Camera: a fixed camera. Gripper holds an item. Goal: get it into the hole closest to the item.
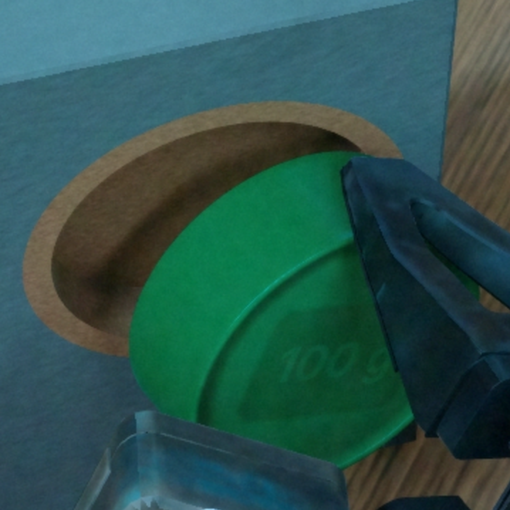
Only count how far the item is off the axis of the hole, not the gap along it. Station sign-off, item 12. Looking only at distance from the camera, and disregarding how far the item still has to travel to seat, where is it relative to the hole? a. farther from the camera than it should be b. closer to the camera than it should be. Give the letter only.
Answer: a
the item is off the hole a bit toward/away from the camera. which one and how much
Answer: away, 6 mm
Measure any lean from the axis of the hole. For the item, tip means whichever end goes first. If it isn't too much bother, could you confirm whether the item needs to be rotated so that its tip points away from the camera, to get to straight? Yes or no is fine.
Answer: No
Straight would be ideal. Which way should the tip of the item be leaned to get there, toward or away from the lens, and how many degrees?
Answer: Toward the lens, 4.3°
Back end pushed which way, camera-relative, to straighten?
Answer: Away from the camera.
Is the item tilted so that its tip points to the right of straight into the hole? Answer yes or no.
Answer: no
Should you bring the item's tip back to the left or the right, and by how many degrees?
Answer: The right, 16.1°
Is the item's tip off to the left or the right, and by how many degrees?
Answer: The left, 16.1°
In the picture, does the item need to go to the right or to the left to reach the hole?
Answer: It needs to go to the left.
